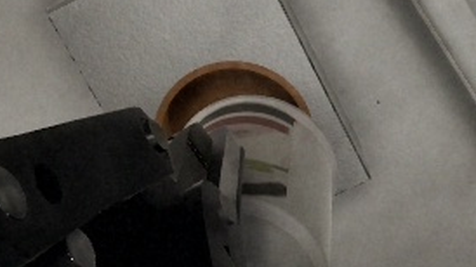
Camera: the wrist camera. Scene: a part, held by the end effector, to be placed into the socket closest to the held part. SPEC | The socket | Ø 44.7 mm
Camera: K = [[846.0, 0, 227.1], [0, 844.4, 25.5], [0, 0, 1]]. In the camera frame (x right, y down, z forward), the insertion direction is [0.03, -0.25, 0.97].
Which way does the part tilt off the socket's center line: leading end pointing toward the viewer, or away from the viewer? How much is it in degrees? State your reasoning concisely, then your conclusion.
Leading end at (253, 170)
30 mm back along its center line: (243, 229)
If it were straight, that would be at (254, 224)
The difference has a component of 5.5 px away from the viewer
At about 3.92 px/mm, that's 5.5 / 3.92 = 1.4 mm
Its tail end leans asin(1.4 / 30) = 3° that way, so its leading end points toward the viewer
Final answer: 3° toward
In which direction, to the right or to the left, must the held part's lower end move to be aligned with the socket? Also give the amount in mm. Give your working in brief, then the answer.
Leading end at (253, 170), socket at (233, 137)
Gap along the axis ≈ 35.0 mm
Pushed straight in, it lands at (253, 122)
Its miss has a component of 19.9 px to the right
Scale that way ≈ 3.27 px/mm
Offset = 19.9 / 3.27 = 6.1 mm
Final answer: 6.1 mm left
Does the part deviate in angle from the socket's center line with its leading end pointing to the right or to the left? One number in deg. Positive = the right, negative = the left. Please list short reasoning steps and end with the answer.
Leading end at (253, 170)
30 mm back along its center line: (243, 229)
If it were straight, that would be at (254, 224)
The difference has a component of 10.2 px to the left
At about 4.32 px/mm, that's 10.2 / 4.32 = 2.4 mm
Its tail end leans asin(2.4 / 30) = 5° that way, so its leading end points to the right
Final answer: +5
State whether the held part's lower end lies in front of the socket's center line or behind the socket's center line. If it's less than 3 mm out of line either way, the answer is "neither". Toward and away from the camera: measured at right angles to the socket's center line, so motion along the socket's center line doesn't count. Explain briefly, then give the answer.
Leading end at (253, 170), socket at (233, 137)
Gap along the axis ≈ 35.0 mm
Pushed straight in, it lands at (253, 122)
Its miss has a component of 15.8 px toward the viewer
Scale that way ≈ 3.05 px/mm
Offset = 15.8 / 3.05 = 5.2 mm
Final answer: in front
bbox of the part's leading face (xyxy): [172, 93, 336, 242]
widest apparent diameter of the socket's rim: 146 px
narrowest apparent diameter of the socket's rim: 135 px
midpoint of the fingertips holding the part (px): (250, 238)
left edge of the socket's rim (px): (160, 135)
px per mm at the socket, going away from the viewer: 3.0
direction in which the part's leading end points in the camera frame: [0.11, -0.29, 0.95]
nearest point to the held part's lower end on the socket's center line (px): (230, 187)
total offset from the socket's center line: 8.0 mm
